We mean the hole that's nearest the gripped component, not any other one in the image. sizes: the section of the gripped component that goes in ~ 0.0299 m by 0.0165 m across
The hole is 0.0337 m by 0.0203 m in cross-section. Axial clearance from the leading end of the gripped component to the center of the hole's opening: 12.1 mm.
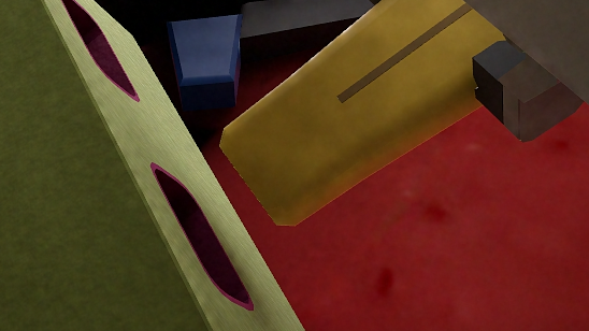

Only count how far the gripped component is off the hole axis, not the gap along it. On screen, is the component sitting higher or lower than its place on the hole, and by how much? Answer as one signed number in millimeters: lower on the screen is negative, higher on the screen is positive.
+2.7 mm
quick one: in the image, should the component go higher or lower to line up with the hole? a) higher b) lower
b
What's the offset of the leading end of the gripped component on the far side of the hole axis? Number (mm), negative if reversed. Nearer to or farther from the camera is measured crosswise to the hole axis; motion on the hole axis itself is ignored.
14.7
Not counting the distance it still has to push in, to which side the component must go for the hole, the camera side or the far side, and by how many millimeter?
To the camera side, 14.7 mm.
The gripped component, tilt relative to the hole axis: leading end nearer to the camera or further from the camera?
Nearer
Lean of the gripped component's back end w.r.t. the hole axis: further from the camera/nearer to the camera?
Further
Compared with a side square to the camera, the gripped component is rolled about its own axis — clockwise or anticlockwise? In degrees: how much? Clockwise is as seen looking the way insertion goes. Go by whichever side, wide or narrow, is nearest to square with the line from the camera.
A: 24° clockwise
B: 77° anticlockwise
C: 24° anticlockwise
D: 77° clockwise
A
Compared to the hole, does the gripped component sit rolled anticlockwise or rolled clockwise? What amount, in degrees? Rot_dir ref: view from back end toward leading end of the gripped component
7° anticlockwise
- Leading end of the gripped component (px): (246, 185)
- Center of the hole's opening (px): (201, 234)
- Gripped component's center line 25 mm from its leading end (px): (335, 121)
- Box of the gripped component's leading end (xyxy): [216, 142, 278, 228]
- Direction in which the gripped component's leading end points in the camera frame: [-0.81, 0.58, -0.02]
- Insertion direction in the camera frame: [-0.79, 0.60, 0.14]
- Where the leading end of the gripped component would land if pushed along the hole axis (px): (205, 215)
